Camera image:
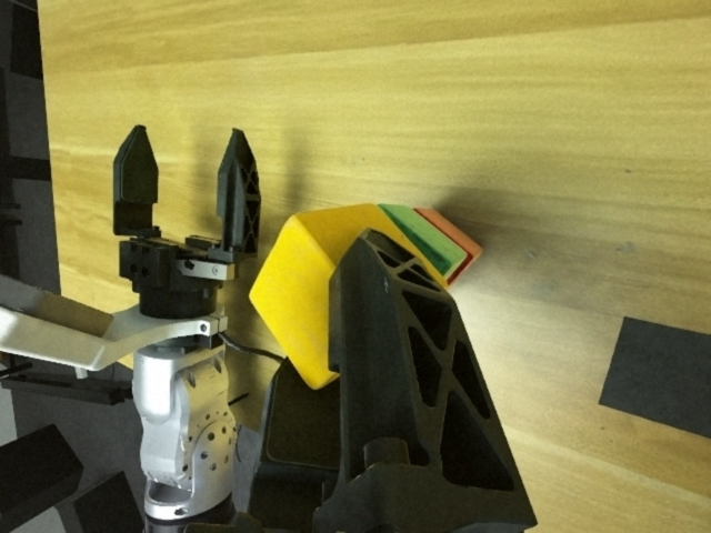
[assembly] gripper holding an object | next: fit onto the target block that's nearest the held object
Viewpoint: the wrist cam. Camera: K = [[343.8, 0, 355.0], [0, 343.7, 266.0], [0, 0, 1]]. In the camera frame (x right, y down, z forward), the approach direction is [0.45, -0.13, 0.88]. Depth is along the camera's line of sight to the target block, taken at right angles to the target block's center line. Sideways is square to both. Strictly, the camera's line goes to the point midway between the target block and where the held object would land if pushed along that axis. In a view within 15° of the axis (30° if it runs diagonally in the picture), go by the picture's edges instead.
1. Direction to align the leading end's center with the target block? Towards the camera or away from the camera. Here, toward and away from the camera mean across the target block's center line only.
Away
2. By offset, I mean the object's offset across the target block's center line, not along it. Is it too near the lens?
Yes
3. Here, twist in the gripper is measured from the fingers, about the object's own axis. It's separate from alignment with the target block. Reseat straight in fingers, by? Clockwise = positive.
-5°
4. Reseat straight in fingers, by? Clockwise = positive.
-5°
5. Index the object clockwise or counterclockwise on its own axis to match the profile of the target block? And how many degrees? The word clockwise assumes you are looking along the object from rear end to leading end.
6° counterclockwise
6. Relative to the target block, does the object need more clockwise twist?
No.
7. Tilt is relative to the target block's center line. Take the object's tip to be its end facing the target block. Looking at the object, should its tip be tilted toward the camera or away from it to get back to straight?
away
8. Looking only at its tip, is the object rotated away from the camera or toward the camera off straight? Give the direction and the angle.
Toward the camera, 14°
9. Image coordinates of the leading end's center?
(380, 275)
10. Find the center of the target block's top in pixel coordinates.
(384, 269)
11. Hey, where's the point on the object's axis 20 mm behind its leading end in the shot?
(346, 290)
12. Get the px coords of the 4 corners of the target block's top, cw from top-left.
(375, 201), (453, 264), (392, 335), (326, 273)
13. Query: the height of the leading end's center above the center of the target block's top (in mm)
14
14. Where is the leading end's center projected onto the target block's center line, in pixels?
(370, 274)
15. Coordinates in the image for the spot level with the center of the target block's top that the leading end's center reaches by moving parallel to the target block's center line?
(393, 270)
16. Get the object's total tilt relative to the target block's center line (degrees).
14
